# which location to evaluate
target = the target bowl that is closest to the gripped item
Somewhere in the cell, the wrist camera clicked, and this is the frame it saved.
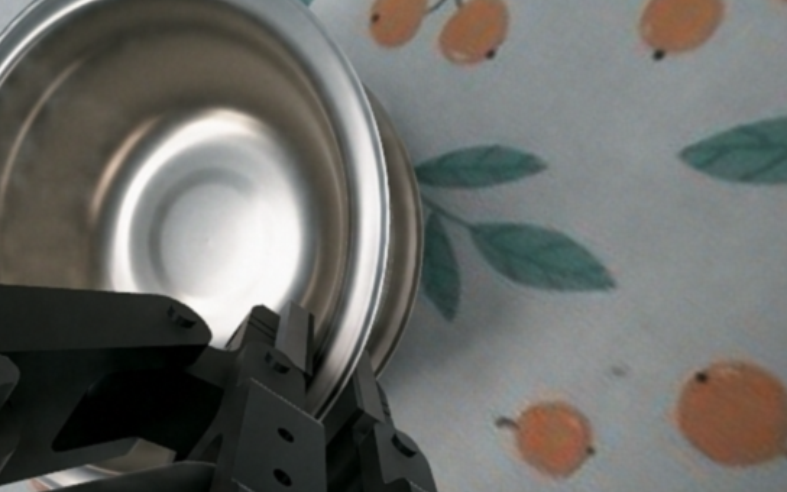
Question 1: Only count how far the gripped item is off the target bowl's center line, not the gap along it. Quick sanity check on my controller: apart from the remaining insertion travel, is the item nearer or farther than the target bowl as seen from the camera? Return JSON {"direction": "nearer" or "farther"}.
{"direction": "nearer"}

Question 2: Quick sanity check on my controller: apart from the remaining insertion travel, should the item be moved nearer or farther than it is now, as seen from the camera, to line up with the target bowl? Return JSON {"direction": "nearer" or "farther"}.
{"direction": "farther"}

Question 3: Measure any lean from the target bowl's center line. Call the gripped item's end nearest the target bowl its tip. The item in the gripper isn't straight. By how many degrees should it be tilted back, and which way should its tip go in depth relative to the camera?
6°, tip toward the camera

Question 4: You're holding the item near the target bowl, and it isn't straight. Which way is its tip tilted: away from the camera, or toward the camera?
away
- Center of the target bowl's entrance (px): (224, 243)
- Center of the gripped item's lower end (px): (211, 240)
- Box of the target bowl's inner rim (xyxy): [94, 60, 396, 428]
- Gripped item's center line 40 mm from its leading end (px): (128, 229)
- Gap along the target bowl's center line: 1.61 cm
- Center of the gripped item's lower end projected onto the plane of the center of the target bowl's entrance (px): (240, 244)
